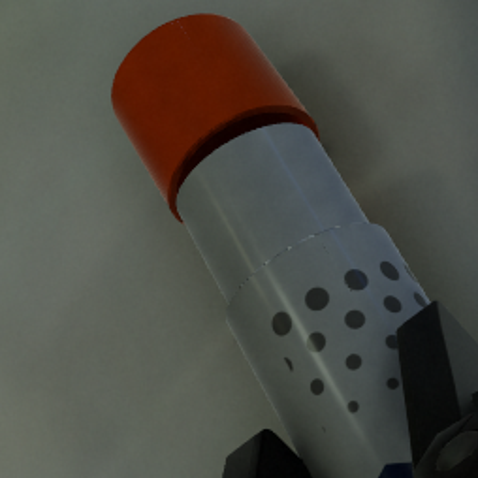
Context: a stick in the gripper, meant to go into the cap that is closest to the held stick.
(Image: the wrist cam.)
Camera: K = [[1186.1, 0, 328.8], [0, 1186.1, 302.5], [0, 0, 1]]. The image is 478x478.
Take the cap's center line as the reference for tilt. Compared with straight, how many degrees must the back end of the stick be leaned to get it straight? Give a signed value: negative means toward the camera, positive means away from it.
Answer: -9°
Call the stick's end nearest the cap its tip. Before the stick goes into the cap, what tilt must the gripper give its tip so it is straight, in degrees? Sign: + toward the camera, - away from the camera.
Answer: -9°
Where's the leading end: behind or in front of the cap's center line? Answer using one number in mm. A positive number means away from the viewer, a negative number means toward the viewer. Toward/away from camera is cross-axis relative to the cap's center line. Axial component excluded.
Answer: -10
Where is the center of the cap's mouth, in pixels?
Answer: [246, 172]
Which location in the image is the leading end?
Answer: [247, 175]
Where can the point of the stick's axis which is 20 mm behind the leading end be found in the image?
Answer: [310, 282]
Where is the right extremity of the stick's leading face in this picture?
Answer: [314, 135]
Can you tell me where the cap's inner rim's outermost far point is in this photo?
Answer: [270, 208]
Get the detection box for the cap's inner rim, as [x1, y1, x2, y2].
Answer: [175, 111, 314, 227]
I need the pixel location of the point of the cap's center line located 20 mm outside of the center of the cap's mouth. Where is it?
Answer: [305, 261]
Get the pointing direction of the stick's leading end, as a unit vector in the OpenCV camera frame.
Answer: [-0.47, -0.81, 0.34]
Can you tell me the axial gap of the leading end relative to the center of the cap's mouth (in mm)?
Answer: 8
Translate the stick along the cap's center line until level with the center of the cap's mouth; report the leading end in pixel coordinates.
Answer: [224, 141]
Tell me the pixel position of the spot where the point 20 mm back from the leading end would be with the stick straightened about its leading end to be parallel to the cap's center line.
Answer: [310, 271]
